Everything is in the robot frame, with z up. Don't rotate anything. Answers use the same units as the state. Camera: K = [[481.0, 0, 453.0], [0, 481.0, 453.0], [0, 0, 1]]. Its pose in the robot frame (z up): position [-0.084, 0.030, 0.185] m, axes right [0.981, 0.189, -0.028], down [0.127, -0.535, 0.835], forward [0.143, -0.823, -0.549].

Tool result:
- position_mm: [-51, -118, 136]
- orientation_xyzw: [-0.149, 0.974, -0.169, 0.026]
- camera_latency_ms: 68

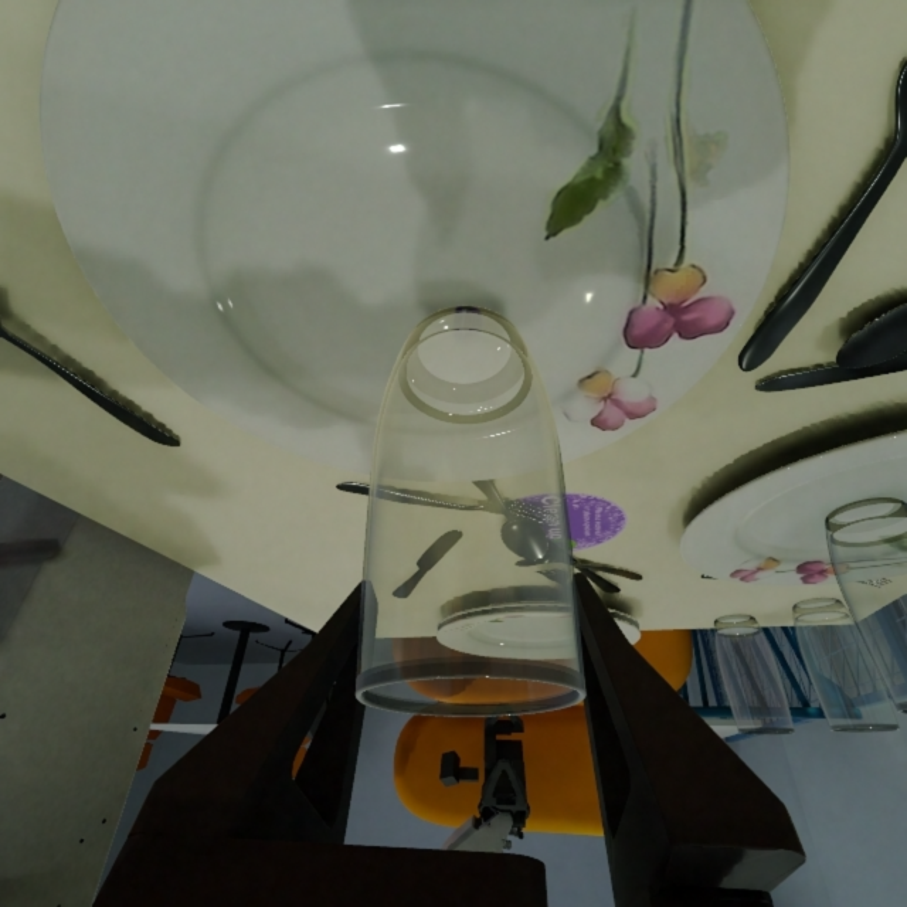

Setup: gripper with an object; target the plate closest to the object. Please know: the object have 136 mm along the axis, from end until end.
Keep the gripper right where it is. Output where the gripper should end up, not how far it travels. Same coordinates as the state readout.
[-51, -118, 136]
